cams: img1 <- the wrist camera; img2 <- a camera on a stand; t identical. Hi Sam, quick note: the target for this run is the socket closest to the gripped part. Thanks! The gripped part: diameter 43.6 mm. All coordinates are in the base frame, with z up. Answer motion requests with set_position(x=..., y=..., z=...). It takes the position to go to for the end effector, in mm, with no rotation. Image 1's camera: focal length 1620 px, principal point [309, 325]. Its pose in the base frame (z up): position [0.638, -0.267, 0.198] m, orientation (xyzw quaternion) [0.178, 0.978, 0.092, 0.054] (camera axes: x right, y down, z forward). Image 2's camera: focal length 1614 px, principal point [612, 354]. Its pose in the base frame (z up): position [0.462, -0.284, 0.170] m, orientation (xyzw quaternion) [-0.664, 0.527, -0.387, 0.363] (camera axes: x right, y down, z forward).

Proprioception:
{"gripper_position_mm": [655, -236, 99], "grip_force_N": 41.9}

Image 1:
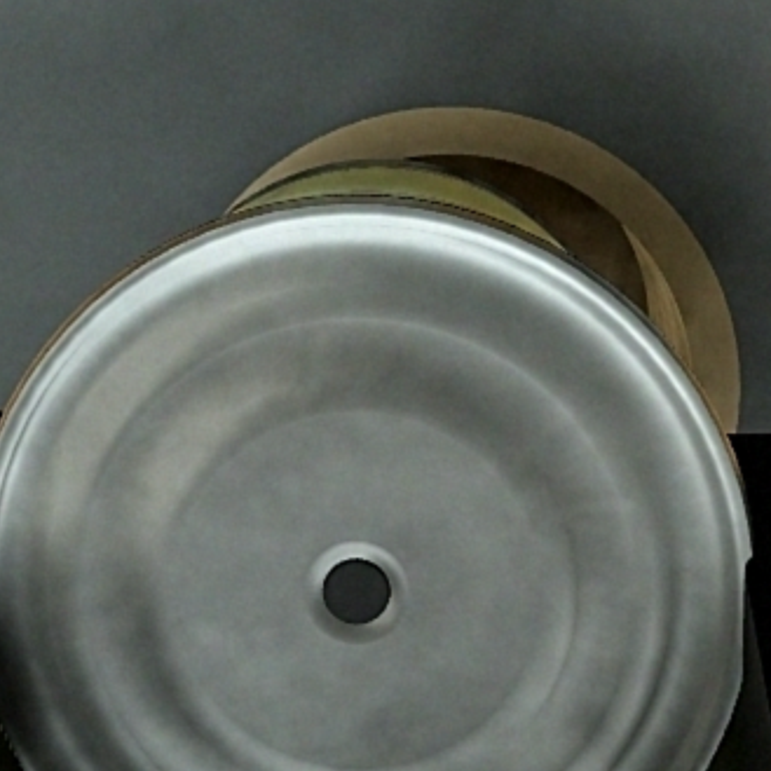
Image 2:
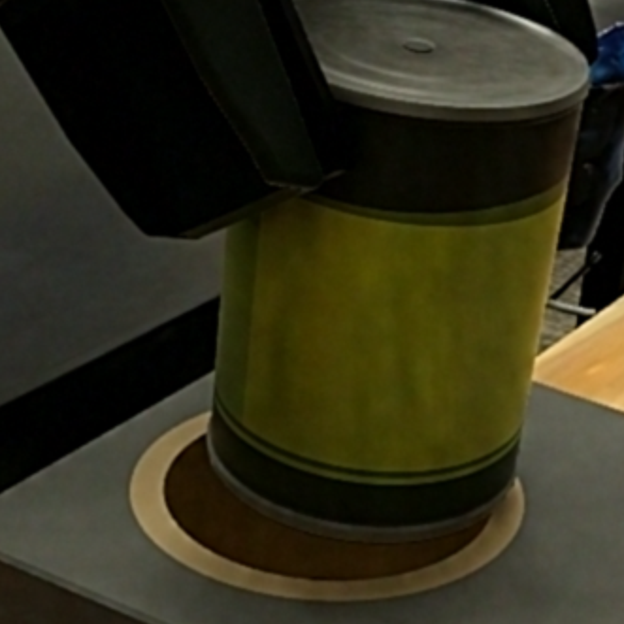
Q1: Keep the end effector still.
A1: set_position(x=655, y=-236, z=99)
